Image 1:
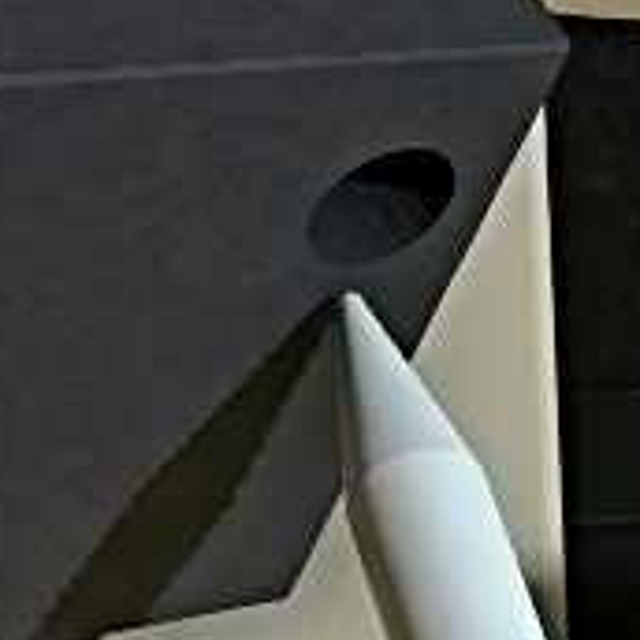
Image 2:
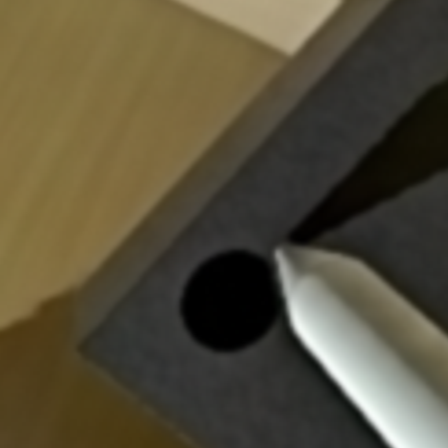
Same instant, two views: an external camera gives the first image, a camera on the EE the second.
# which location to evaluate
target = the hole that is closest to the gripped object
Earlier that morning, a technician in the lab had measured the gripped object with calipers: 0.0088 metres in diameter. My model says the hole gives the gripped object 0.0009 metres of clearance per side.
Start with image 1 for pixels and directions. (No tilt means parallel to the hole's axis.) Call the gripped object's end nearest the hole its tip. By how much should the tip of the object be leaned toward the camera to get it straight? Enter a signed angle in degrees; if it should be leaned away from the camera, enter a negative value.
9°

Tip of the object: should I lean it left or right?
Left.

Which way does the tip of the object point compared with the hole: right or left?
Right

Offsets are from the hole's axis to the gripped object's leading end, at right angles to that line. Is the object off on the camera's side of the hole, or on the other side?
the other side

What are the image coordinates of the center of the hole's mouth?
(381, 208)

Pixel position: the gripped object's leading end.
(346, 298)

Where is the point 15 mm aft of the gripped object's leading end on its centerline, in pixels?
(406, 472)

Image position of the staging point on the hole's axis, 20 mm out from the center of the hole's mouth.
(526, 445)

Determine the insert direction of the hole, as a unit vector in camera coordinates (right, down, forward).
[-0.46, -0.76, 0.46]

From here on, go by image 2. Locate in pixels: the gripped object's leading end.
(282, 250)

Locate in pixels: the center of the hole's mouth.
(232, 300)

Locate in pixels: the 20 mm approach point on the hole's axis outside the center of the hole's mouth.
(257, 341)

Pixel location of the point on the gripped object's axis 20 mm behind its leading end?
(344, 312)

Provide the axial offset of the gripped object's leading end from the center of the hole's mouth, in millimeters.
1.0 mm

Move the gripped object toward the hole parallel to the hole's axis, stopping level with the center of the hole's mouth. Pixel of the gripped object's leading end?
(281, 248)

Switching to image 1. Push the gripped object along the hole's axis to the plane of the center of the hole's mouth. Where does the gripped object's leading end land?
(339, 286)
